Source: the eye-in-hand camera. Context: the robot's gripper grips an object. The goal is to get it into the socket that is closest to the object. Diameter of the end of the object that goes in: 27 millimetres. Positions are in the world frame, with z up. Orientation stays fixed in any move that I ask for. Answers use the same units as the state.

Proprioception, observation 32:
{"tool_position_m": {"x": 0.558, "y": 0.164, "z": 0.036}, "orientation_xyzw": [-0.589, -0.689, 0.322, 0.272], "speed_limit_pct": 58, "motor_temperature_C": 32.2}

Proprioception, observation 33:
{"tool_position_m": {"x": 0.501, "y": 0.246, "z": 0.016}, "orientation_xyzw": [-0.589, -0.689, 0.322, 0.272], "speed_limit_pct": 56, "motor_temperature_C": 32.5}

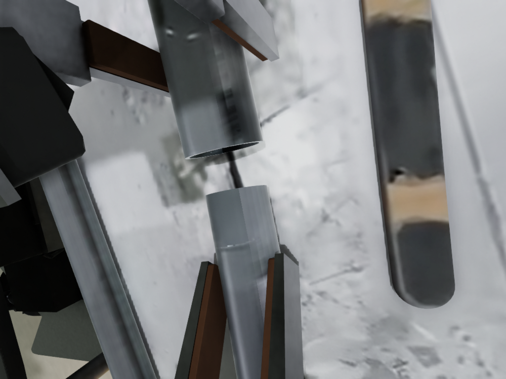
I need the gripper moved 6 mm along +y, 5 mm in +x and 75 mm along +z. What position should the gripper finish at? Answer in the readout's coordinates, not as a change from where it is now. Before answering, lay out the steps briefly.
Now at {"x": 0.501, "y": 0.246, "z": 0.016}
Move by {"x": 0.005, "y": 0.006, "z": 0.075}
x: 0.501 + 0.005 = 0.506
y: 0.246 + 0.006 = 0.252
z: 0.016 + 0.075 = 0.091
Answer: {"x": 0.506, "y": 0.252, "z": 0.091}

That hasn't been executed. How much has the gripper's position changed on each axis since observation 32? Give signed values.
{"x": -0.057, "y": 0.082, "z": -0.020}
